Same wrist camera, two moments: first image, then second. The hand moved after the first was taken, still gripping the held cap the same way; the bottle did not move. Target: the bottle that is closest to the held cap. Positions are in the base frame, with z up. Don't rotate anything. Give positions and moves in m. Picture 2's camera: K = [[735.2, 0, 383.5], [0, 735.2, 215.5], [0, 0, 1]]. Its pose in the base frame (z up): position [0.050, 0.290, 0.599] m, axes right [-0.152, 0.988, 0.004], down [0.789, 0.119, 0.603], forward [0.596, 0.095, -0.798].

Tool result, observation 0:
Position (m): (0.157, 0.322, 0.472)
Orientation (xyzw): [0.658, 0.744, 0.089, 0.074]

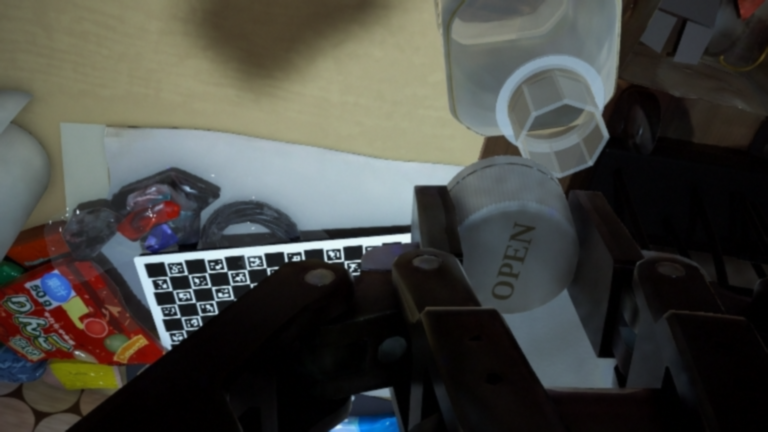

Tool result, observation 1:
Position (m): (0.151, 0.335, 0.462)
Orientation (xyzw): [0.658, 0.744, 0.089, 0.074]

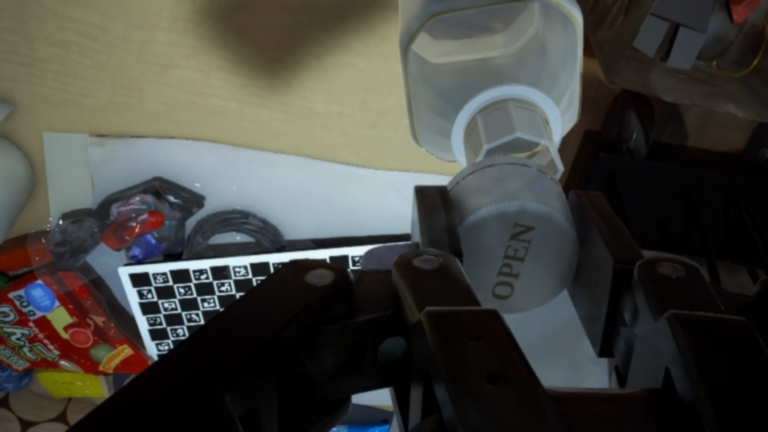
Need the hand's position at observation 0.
(0.157, 0.322, 0.472)

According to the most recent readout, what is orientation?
[0.658, 0.744, 0.089, 0.074]

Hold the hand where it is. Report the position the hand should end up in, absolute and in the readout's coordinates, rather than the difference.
(0.151, 0.335, 0.462)
